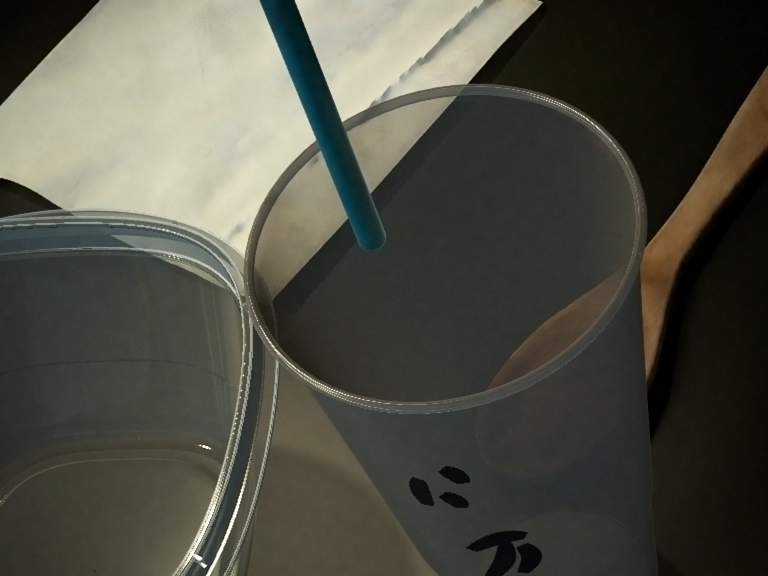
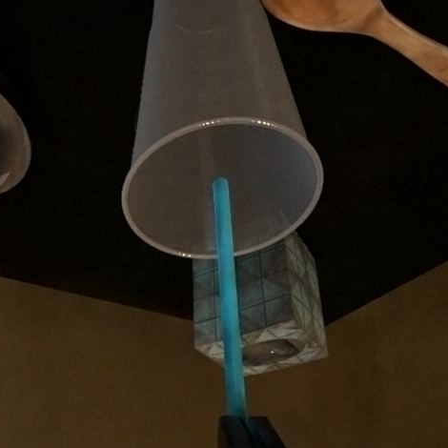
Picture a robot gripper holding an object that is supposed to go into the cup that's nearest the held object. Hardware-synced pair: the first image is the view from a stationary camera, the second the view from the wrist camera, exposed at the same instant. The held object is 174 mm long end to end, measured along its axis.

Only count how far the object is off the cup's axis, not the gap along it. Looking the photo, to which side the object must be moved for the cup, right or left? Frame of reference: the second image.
Left
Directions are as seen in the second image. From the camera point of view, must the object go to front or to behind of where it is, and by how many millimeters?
To behind, 16 mm
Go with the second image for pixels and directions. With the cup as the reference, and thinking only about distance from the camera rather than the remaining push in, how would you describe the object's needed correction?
Further from the camera
